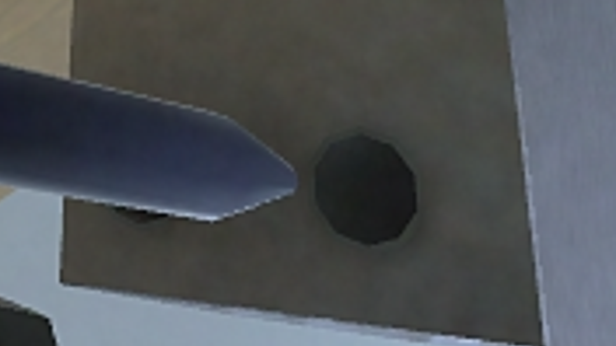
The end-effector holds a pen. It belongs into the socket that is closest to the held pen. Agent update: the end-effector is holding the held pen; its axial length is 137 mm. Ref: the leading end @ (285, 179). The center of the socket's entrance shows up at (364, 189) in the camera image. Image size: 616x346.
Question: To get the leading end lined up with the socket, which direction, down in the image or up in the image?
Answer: up

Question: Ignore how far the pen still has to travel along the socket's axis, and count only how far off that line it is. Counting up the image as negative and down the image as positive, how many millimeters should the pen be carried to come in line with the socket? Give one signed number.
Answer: -1.9 mm

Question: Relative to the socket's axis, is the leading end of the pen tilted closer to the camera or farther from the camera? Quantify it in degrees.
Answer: closer, 11 degrees

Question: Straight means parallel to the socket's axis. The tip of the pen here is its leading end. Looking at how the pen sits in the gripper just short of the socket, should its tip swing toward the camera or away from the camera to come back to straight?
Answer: Its tip should swing 11° away from the camera.

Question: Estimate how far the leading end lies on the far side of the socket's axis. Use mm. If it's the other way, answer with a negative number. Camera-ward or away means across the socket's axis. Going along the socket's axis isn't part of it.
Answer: 1.4

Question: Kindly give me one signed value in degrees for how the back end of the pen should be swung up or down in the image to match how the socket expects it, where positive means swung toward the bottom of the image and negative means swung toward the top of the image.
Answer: -5°

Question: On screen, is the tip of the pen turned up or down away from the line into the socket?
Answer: up
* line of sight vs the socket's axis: 23 degrees
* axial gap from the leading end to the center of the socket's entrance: 16.7 mm
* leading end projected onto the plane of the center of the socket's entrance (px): (349, 200)
